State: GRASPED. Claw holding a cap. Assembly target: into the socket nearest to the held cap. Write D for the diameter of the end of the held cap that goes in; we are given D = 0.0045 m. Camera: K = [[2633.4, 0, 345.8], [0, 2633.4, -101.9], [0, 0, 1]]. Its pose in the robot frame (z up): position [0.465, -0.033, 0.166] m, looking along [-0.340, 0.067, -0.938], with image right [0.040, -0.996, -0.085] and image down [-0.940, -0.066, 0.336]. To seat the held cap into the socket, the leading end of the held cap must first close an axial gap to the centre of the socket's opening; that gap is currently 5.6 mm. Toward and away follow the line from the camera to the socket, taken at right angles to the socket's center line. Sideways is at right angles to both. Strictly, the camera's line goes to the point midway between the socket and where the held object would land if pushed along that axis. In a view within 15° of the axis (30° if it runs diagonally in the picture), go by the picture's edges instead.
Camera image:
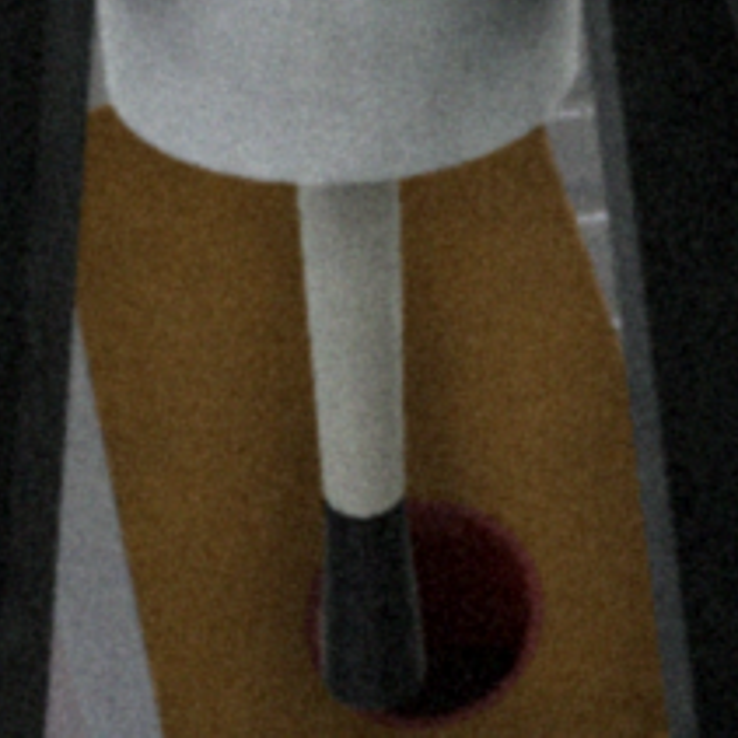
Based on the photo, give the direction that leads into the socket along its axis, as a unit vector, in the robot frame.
[-0.83, -0.17, -0.52]
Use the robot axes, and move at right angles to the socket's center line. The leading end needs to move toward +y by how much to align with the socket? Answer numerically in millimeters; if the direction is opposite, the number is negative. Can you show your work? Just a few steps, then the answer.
Move to the right ≈ 3.2 mm, along [0.36, -0.88, -0.29]
Move away from the viewer ≈ 4.6 mm, along [0.41, 0.43, -0.80]
y: 3.2 × -0.88 + 4.6 × 0.43 = -0.8 mm
Answer: -0.8
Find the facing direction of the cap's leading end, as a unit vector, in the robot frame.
[-0.99, -0.08, -0.09]
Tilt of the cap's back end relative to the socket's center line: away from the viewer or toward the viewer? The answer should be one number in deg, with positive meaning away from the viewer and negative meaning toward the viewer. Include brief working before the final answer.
Leading end at (373, 677)
30 mm back along its center line: (343, 84)
If it were straight, that would be at (227, 347)
The difference has a component of 246.2 px away from the viewer
At about 22.08 px/mm, that's 246.2 / 22.08 = 11.2 mm
Its back end leans asin(11.2 / 30) = 22° that way, so its leading end points toward the viewer
Answer: +22
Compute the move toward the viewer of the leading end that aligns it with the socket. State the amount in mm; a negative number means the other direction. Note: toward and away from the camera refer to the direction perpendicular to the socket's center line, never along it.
-4.6
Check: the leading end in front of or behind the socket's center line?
in front
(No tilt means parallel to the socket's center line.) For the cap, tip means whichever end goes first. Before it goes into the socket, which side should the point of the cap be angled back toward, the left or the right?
It should be angled back toward the right.
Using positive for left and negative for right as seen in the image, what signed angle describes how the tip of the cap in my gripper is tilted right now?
15°
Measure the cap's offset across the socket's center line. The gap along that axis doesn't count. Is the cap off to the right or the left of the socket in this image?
The left
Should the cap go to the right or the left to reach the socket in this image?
The right
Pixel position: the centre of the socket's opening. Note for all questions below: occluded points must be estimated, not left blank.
(423, 611)
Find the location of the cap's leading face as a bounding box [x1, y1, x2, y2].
[322, 643, 425, 713]
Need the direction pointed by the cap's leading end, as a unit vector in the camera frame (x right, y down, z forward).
[0.04, 0.91, 0.42]
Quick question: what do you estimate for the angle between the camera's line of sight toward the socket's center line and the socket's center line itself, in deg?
25°
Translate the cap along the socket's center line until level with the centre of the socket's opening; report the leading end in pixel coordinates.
(395, 725)
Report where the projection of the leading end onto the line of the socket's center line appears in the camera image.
(403, 560)
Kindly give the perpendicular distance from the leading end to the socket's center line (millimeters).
5.6 mm
